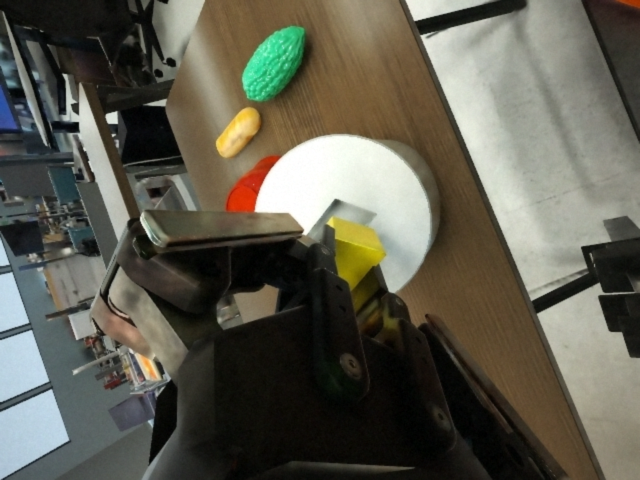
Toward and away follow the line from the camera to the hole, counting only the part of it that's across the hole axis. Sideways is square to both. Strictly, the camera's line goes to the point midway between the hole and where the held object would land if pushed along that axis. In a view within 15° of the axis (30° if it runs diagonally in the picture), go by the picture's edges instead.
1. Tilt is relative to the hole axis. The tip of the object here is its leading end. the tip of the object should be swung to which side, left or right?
right
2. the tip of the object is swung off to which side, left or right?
left
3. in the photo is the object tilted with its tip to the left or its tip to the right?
left
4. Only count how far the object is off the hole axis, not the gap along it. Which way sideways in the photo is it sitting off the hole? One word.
right
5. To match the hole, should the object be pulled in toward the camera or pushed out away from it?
Pulled in
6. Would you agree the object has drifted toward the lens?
No
